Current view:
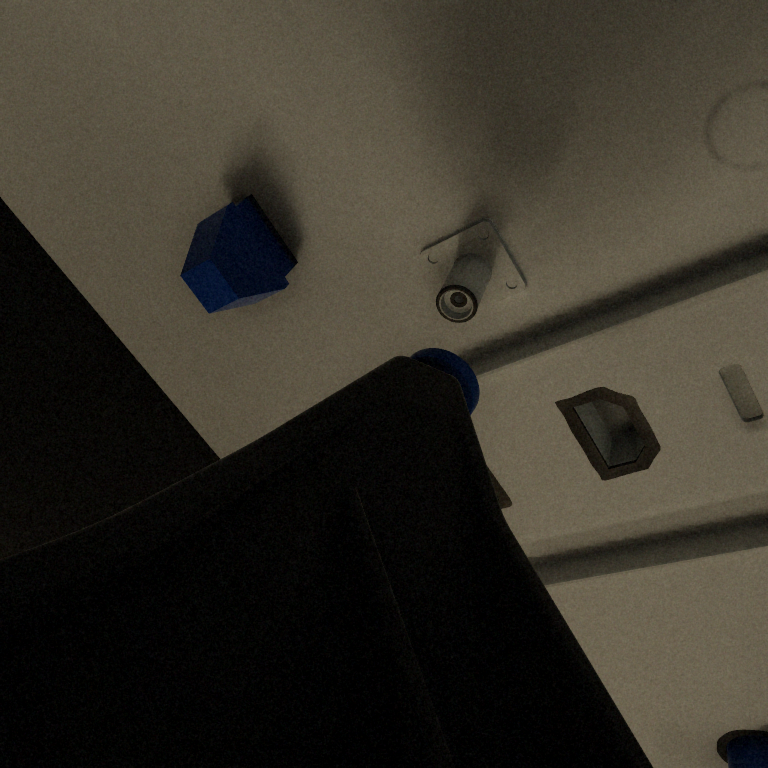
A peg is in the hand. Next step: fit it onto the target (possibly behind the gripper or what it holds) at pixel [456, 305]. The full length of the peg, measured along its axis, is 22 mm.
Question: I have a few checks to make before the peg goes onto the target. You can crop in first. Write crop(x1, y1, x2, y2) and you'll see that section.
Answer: crop(340, 220, 570, 450)
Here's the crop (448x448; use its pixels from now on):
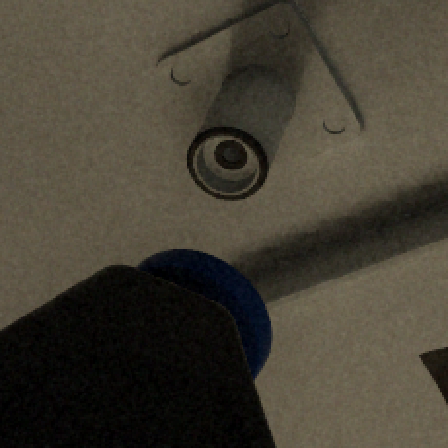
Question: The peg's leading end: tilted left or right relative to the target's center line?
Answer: right
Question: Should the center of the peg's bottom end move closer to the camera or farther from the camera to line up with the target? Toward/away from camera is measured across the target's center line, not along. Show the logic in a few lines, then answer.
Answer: Leading end at (196, 321), target at (226, 165)
Gap along the axis ≈ 21.9 mm
Pushed straight on, it lands at (248, 200)
Its miss has a component of 22.6 px farther from the camera
Scale that way ≈ 8.42 px/mm
Offset = 22.6 / 8.42 = 2.7 mm
So: closer
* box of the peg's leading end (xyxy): [122, 246, 273, 391]
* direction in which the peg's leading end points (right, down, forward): [0.43, -0.45, 0.78]
